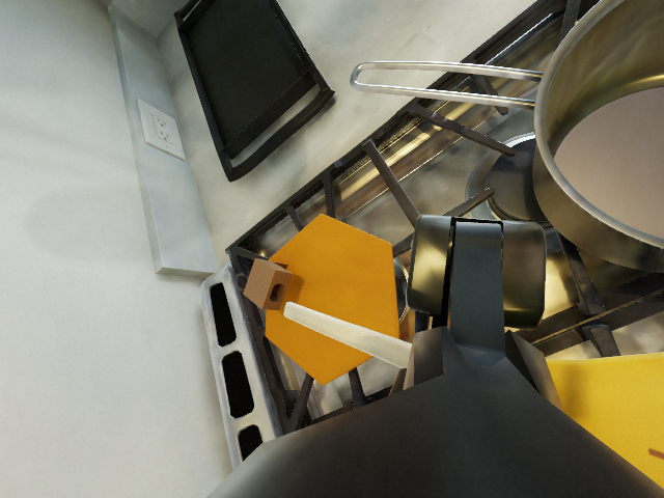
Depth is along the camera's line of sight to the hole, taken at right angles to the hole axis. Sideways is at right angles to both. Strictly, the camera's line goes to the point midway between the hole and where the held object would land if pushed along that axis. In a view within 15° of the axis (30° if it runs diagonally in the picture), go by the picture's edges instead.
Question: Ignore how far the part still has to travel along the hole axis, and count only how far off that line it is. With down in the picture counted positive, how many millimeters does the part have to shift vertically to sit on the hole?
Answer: -7.1 mm
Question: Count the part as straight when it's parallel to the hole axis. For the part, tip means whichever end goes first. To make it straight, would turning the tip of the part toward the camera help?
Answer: Yes
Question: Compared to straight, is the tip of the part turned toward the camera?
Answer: No
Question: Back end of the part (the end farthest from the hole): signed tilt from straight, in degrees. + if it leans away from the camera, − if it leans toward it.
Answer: -11.0°
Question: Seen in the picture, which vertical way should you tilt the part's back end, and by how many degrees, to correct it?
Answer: Down, 8.1°
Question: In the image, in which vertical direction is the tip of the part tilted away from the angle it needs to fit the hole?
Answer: Down
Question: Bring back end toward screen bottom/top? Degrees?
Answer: Toward screen bottom, 8.1°
